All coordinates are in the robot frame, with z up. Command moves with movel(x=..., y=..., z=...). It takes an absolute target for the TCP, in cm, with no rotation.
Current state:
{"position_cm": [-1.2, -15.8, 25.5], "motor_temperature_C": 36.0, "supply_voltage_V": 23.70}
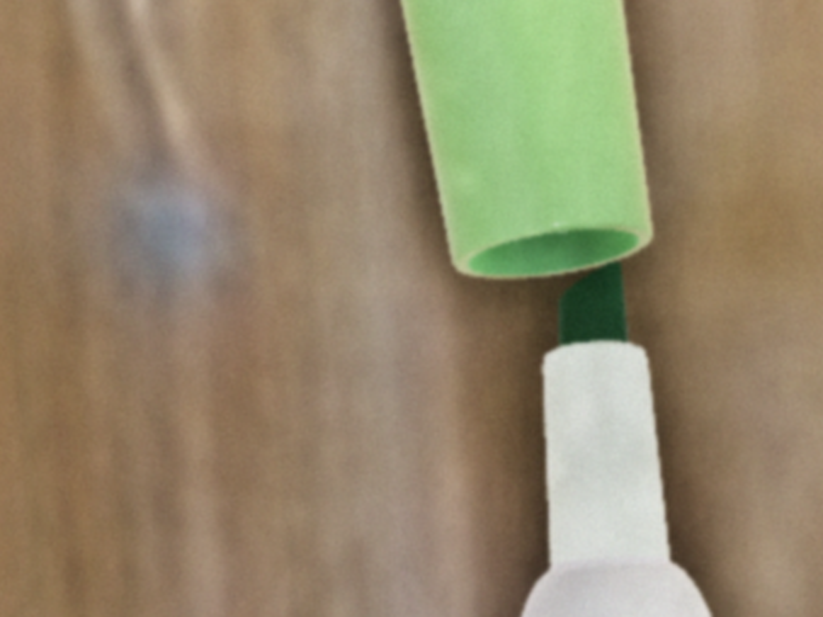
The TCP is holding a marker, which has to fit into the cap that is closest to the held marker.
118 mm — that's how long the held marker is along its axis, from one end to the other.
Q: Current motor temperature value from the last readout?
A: 36.0 C
